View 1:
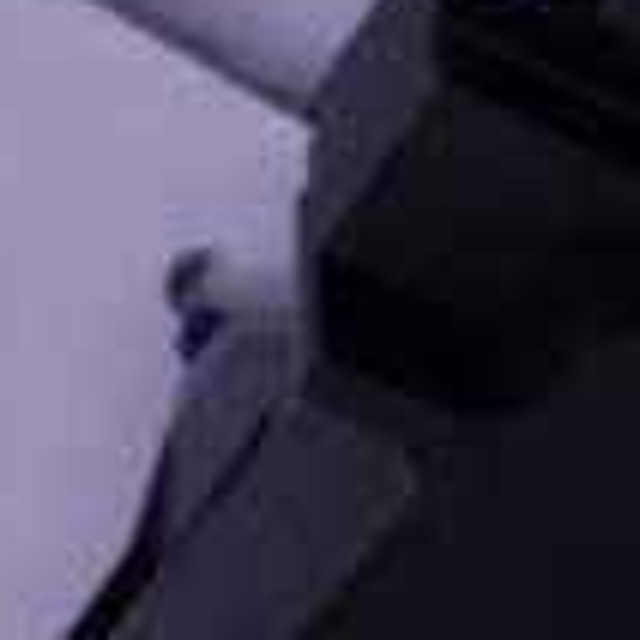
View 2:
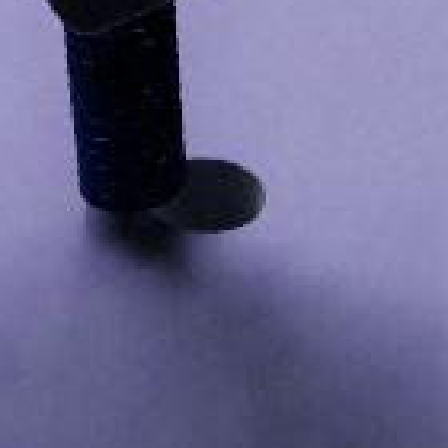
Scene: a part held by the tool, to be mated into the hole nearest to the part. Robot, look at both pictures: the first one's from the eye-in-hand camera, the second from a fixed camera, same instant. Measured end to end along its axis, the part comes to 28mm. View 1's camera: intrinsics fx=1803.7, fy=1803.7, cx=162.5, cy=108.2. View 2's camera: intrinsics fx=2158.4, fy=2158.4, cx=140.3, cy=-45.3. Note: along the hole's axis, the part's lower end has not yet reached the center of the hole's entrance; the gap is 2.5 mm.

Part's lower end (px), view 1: (208, 339)
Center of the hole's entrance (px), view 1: (202, 286)
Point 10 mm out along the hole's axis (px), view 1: (226, 306)
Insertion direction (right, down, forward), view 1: [-0.25, -0.14, 0.96]
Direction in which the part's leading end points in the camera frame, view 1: [-0.23, -0.21, 0.95]
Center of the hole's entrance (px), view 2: (205, 193)
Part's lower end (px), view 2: (132, 182)
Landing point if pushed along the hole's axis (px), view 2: (132, 209)
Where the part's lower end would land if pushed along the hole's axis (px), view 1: (202, 333)
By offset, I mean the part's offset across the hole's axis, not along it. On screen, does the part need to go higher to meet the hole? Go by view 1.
Yes
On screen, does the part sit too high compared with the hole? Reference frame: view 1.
No
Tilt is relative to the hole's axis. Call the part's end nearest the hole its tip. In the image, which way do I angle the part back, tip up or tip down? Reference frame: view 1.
Tip down
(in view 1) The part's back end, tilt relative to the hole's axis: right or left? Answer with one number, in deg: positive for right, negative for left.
-1
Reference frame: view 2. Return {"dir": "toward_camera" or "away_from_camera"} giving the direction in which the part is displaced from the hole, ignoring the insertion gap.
{"dir": "toward_camera"}
